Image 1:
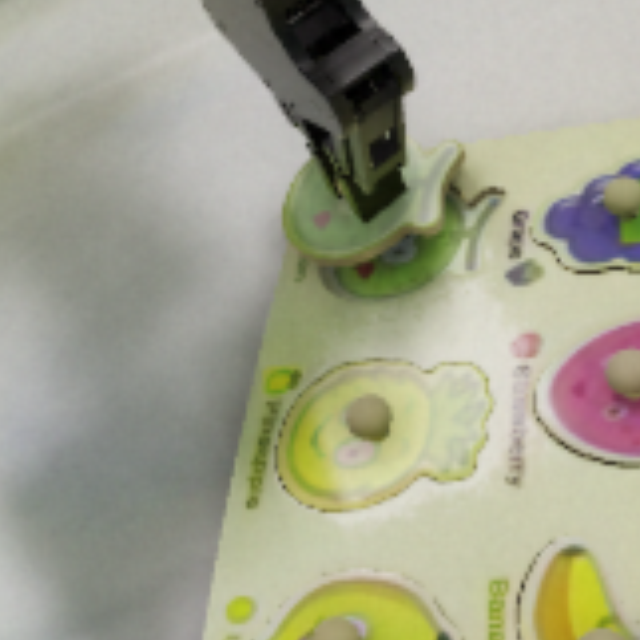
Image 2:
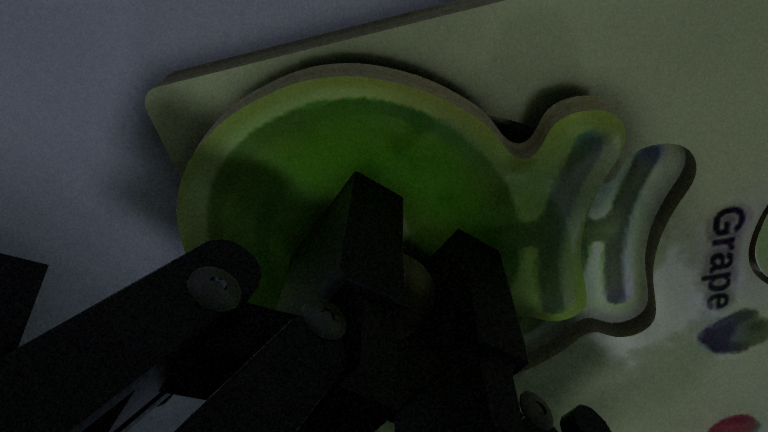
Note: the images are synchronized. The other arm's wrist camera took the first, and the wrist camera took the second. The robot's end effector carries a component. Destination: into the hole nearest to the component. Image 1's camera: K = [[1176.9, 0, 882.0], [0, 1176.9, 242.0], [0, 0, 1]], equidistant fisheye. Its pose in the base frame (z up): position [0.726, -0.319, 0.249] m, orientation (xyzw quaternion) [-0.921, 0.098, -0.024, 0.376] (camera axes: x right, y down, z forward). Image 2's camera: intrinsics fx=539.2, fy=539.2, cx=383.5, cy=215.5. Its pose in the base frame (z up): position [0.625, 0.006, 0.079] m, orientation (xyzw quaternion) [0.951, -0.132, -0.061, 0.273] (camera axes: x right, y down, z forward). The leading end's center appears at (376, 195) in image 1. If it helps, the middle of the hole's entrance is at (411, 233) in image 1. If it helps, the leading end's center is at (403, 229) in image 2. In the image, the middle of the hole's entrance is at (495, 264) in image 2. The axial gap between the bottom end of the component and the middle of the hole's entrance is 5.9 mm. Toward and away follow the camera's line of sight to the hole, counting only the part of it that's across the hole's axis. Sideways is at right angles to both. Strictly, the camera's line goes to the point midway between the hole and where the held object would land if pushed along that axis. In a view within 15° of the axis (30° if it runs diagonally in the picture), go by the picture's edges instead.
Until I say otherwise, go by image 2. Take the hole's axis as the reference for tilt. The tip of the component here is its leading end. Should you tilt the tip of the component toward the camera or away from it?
away
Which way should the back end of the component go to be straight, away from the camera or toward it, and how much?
Toward the camera, 6 degrees.
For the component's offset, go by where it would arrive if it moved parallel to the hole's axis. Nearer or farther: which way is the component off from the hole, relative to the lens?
Nearer
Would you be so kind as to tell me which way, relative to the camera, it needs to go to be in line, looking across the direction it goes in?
Away from the camera
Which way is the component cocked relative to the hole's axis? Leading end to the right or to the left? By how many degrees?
0°
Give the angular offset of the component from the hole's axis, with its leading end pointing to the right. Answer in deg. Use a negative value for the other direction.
0
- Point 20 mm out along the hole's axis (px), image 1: (392, 186)
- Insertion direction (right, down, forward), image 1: [0.03, 0.70, 0.72]
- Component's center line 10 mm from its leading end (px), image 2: (403, 277)
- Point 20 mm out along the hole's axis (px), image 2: (515, 355)
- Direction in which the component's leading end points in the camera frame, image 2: [0.02, -0.61, 0.79]
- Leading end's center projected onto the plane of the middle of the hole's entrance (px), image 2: (404, 207)
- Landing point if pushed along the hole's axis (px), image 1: (381, 208)
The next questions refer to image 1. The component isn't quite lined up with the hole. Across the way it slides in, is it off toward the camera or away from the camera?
away
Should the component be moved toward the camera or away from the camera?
toward the camera
